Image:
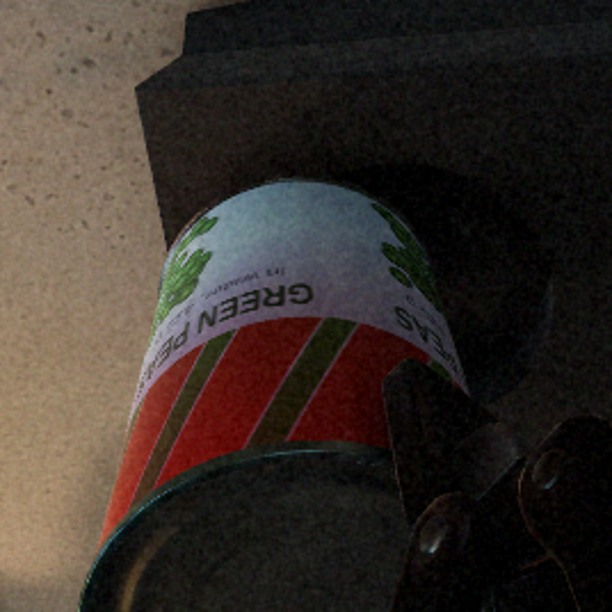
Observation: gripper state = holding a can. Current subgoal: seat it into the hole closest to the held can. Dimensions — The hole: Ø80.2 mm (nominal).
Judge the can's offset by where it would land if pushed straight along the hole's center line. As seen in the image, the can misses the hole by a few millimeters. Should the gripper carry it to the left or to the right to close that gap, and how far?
To the right, 27 mm
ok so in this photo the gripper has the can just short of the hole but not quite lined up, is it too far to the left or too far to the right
too far to the left
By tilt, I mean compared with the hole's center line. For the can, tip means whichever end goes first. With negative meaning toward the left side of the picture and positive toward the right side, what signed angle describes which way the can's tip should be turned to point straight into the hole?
+14°
